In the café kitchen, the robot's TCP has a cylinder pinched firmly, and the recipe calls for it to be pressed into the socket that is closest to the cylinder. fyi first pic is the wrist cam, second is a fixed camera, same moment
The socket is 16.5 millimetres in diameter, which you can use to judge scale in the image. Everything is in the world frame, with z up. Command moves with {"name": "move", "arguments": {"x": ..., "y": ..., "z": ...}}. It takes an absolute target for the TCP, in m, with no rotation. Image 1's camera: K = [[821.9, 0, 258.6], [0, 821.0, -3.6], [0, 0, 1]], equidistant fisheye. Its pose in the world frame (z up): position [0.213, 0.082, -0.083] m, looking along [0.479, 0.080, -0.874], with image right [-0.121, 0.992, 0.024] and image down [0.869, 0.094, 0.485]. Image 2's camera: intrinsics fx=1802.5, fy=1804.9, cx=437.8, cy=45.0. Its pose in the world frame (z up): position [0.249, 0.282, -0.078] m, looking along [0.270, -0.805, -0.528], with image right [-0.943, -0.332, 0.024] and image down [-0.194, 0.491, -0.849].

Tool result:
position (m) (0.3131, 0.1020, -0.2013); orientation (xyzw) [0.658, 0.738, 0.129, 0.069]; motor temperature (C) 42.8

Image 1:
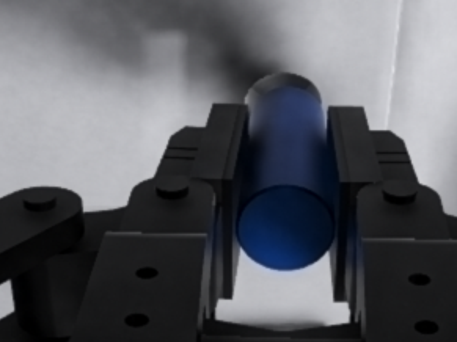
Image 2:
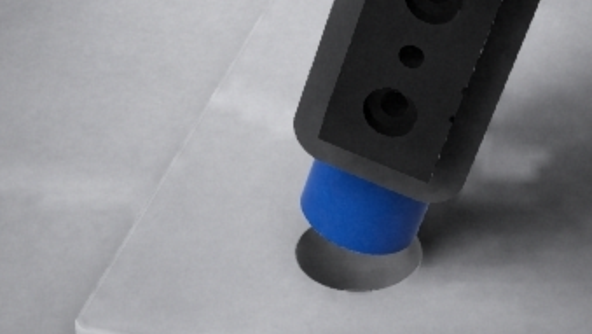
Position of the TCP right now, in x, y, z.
(0.3131, 0.1020, -0.2013)
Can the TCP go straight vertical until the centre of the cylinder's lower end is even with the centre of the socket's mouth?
{"name": "move", "arguments": {"x": 0.3131, "y": 0.1020, "z": -0.2075}}
